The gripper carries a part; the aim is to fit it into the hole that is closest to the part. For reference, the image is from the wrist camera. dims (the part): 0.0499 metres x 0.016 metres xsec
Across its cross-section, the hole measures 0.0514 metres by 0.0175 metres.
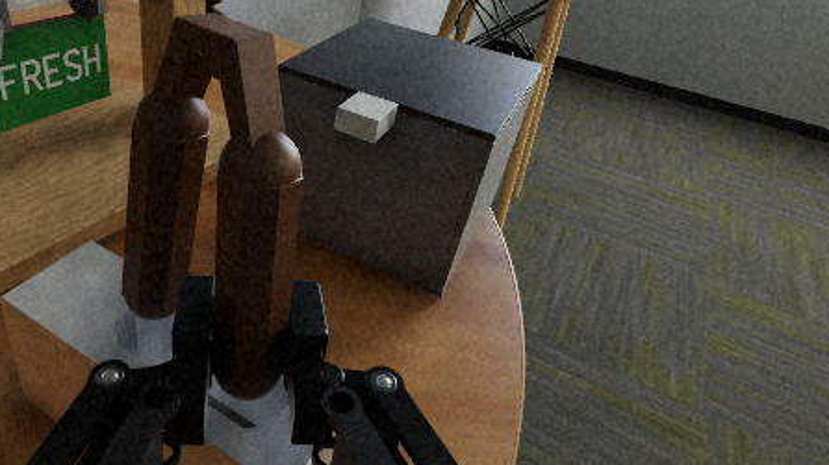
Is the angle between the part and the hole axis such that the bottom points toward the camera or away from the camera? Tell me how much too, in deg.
Toward, 5°
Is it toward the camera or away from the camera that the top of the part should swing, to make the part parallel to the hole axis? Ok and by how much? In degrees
Toward, 5°
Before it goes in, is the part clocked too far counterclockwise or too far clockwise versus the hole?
clockwise
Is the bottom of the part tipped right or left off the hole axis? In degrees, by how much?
Left, 3°
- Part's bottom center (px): [196, 348]
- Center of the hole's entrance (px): [197, 359]
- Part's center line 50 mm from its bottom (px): [211, 173]
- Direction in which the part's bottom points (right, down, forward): [-0.14, 0.87, 0.48]
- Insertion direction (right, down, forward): [-0.10, 0.82, 0.56]
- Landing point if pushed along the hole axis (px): [196, 358]
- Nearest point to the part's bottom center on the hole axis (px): [197, 349]
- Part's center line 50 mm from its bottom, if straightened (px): [198, 184]
